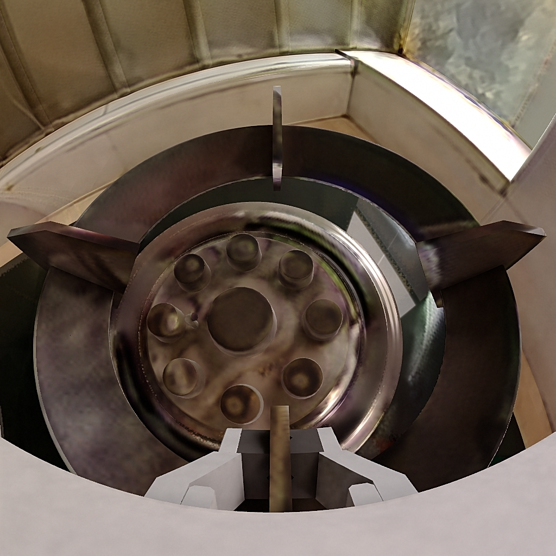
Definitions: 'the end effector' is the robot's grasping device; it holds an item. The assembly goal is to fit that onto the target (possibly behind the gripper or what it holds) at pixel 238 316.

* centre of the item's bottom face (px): (277, 308)
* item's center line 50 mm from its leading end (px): (278, 252)
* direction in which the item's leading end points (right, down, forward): [0.00, 0.54, 0.84]
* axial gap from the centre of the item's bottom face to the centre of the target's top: 15.2 mm
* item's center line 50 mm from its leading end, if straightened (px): (277, 264)
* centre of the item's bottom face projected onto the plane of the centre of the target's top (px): (277, 316)
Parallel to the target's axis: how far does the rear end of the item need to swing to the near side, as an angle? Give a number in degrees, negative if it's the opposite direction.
6
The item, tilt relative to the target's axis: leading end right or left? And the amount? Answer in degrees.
left, 2°
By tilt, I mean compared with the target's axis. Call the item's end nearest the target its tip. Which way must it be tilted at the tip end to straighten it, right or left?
right
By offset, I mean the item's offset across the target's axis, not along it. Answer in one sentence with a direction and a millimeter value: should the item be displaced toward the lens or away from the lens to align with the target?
It should be displaced 5.9 mm away from the lens.
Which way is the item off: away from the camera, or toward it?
toward
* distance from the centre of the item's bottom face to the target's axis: 23.7 mm
